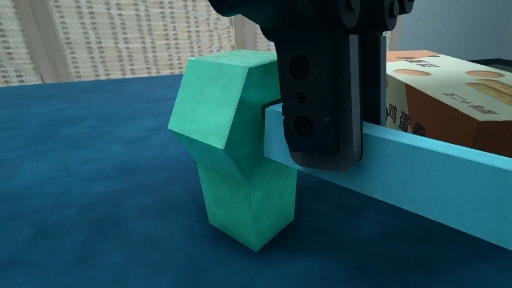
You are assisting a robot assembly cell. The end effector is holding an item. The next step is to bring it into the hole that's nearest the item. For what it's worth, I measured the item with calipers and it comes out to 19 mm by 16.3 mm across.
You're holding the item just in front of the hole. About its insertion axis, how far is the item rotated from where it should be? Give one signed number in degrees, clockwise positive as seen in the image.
+3.9°
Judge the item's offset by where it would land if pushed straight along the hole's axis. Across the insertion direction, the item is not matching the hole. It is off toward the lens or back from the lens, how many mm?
Toward the lens, 3.7 mm.
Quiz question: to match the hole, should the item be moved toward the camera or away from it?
Away from it
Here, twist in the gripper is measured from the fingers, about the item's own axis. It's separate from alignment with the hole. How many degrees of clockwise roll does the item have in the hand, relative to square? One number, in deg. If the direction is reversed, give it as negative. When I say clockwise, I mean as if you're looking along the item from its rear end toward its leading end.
-2.0
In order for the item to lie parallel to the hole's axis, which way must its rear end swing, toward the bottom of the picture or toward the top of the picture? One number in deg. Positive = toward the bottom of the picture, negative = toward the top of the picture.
-1.6
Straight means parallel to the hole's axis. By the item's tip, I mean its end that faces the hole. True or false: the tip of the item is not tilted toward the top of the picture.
False
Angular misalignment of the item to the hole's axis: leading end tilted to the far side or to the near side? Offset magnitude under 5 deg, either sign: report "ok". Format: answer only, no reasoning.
ok
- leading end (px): (278, 127)
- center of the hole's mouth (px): (275, 124)
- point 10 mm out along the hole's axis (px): (296, 129)
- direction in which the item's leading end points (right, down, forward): [-0.74, -0.28, 0.61]
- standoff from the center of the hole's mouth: 4.2 mm
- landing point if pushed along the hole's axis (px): (269, 124)
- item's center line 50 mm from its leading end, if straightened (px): (417, 165)
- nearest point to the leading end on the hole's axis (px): (284, 126)
